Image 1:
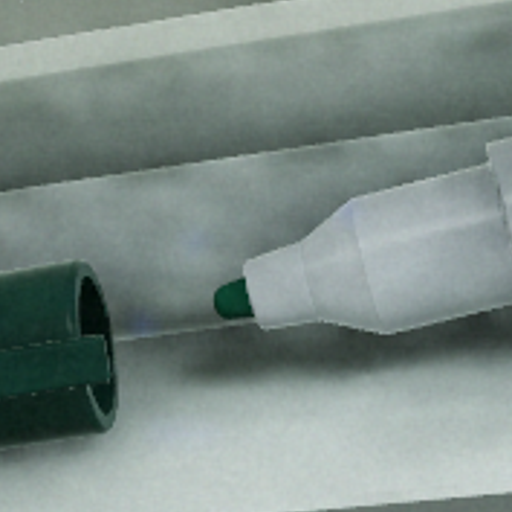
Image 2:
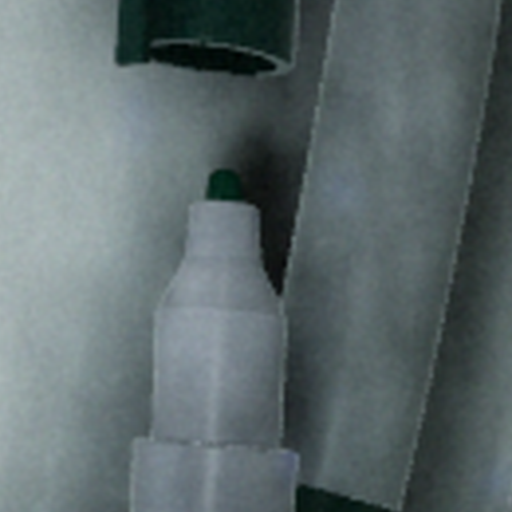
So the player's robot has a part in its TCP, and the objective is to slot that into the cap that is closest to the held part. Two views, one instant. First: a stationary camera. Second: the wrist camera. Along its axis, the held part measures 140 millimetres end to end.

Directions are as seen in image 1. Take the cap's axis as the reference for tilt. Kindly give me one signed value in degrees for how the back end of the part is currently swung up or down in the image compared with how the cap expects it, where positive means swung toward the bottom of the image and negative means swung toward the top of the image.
-5.0°

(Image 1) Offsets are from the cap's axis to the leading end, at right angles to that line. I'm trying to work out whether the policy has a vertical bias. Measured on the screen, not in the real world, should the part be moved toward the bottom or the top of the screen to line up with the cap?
Bottom

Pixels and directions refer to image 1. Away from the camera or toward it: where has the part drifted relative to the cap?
Away from it
